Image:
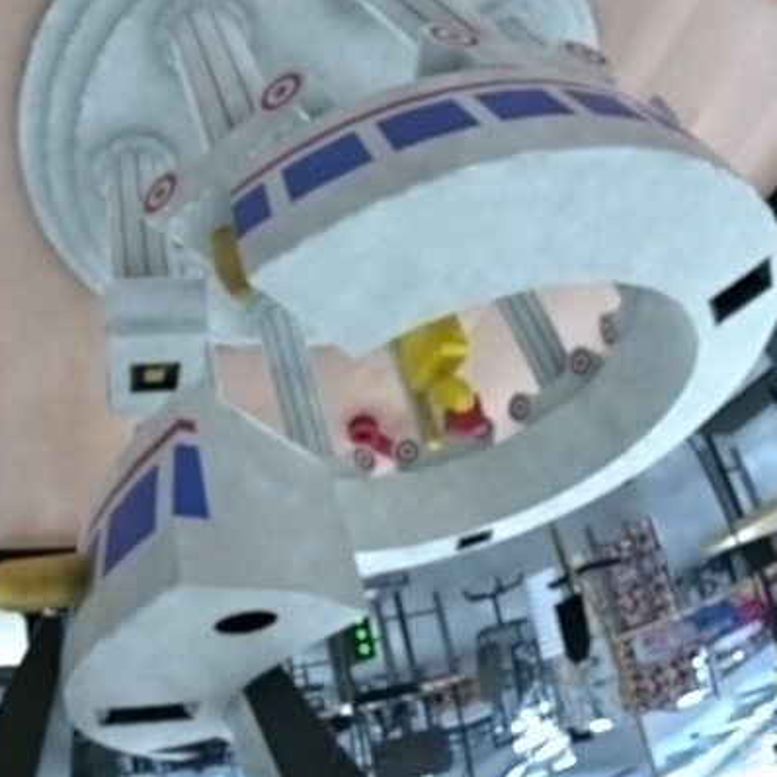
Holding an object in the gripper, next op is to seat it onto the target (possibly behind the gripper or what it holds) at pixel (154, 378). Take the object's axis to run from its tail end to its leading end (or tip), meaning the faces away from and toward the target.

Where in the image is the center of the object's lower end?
(176, 579)
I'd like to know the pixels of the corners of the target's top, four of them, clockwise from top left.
(104, 336), (209, 331), (196, 413), (109, 418)
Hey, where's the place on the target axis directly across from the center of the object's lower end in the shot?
(177, 576)
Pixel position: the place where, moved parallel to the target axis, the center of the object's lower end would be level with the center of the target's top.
(154, 383)
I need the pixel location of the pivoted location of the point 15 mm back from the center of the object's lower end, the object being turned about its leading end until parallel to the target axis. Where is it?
(185, 651)
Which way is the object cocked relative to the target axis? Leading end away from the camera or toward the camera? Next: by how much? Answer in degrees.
9° away
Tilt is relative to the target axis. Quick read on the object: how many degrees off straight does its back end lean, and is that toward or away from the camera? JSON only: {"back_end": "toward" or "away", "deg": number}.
{"back_end": "toward", "deg": 9}
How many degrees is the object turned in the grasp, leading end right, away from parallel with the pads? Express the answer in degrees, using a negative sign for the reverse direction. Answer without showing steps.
-1
